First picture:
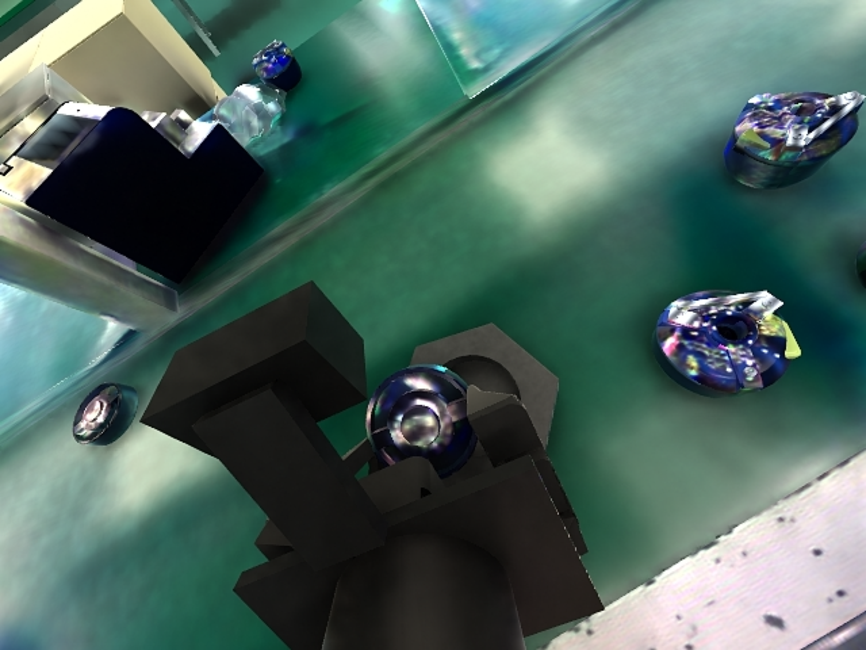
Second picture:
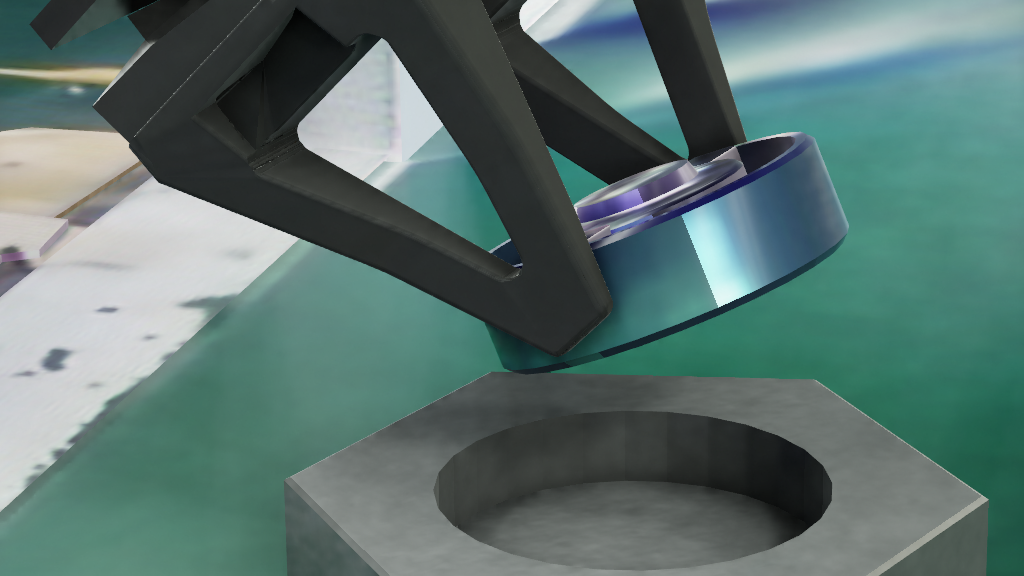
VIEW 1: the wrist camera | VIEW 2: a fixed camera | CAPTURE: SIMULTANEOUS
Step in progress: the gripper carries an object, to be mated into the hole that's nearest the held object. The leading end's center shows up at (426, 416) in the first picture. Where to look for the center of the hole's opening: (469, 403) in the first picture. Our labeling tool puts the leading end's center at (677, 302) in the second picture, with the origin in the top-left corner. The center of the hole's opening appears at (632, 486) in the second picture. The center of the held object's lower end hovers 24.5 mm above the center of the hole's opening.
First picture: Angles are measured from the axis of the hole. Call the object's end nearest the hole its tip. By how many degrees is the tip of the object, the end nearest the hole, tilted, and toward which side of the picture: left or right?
7.4° to the left
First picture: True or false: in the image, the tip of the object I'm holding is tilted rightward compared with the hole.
False
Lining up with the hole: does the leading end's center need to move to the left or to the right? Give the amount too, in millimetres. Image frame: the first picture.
22 mm right
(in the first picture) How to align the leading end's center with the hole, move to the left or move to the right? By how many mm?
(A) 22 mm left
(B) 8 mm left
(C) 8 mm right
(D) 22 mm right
D
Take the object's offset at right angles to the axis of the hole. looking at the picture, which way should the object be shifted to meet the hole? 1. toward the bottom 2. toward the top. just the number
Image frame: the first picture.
2
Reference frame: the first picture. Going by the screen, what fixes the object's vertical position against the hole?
Bring it higher
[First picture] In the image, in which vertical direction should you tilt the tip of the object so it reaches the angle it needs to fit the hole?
Down
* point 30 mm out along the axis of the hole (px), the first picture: (459, 393)
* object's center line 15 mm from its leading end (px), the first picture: (422, 422)
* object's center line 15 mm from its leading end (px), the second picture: (646, 223)
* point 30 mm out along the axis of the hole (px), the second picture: (632, 322)
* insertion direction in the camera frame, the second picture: [0.01, 0.94, 0.35]
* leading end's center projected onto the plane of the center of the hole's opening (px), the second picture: (677, 432)
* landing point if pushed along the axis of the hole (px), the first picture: (437, 421)
